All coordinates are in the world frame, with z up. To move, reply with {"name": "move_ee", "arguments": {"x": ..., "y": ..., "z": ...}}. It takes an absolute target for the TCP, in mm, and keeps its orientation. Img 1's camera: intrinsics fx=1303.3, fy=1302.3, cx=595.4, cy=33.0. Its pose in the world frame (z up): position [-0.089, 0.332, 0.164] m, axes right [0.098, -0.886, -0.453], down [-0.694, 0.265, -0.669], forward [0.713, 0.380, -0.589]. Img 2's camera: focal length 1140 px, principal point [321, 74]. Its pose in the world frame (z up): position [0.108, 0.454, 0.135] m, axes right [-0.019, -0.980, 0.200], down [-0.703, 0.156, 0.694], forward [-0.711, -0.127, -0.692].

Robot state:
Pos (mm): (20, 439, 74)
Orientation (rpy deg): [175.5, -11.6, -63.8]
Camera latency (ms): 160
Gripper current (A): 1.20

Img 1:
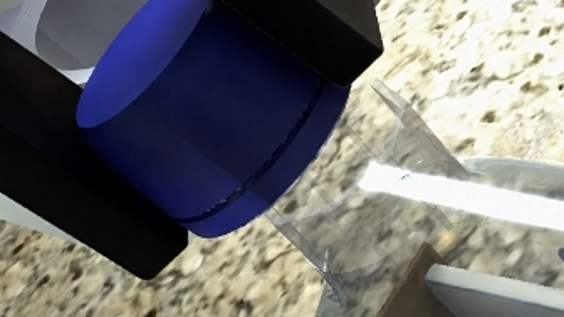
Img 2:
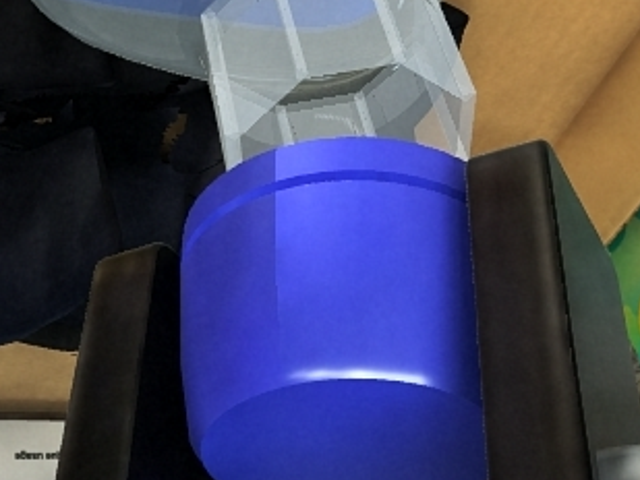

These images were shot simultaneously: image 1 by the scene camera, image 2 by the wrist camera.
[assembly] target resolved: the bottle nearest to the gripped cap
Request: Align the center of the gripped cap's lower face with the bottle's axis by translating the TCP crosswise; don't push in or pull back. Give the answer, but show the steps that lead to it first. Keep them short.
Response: Now at (20, 439, 74)
Move by (4, -2, 0)
x: 20 + 4 = 24
y: 439 - 2 = 437
z: 74 + 0 = 74
Final answer: {"name": "move_ee", "arguments": {"x": 24, "y": 437, "z": 74}}
